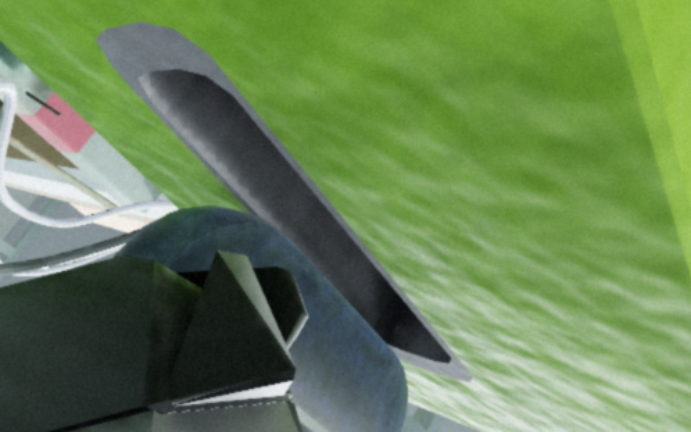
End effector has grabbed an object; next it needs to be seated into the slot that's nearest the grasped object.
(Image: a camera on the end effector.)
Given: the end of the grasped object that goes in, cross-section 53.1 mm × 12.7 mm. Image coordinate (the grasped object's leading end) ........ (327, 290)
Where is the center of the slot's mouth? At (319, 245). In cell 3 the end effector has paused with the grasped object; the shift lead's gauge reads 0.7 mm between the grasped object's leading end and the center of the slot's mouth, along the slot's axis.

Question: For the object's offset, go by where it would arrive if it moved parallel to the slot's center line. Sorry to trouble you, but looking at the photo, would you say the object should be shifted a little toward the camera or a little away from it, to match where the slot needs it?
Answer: toward
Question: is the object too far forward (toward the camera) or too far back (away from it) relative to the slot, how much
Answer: too far back, 12.4 mm
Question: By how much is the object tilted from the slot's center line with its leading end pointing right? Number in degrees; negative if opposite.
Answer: 0
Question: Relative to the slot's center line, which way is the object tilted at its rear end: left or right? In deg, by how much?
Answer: 0 degrees
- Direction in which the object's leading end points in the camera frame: [0.52, -0.81, 0.29]
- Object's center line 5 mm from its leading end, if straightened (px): (308, 320)
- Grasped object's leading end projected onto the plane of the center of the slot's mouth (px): (329, 286)
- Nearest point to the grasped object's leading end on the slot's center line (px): (316, 249)
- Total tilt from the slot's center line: 0 degrees
